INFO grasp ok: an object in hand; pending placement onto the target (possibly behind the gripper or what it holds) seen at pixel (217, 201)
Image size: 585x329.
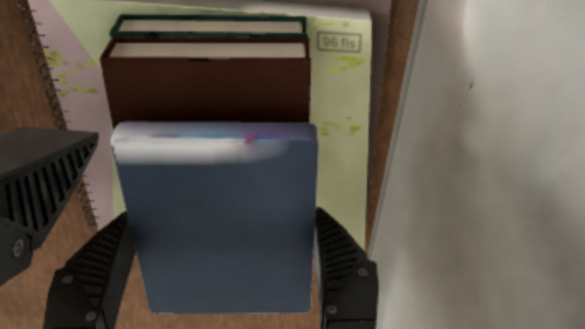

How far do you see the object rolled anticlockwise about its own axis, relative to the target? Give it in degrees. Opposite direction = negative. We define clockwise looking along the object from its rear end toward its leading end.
0

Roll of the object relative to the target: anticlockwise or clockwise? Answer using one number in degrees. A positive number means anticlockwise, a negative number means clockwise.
0

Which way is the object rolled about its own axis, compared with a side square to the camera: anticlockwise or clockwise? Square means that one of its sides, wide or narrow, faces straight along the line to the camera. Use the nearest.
anticlockwise

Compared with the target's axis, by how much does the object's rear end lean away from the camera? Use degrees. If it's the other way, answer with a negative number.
4

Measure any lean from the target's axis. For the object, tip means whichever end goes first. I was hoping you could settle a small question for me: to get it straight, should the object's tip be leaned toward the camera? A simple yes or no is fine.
No

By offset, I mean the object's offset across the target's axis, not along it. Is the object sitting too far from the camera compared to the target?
Yes
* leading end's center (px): [225, 220]
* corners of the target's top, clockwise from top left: [97, 57], [312, 57], [305, 307], [146, 308]
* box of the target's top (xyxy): [97, 57, 312, 308]
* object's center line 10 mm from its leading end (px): [223, 233]
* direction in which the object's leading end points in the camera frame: [-0.02, -0.58, 0.81]
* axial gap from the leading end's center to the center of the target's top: 9.3 mm
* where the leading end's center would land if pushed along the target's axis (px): [226, 209]
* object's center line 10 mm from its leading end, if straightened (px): [223, 232]
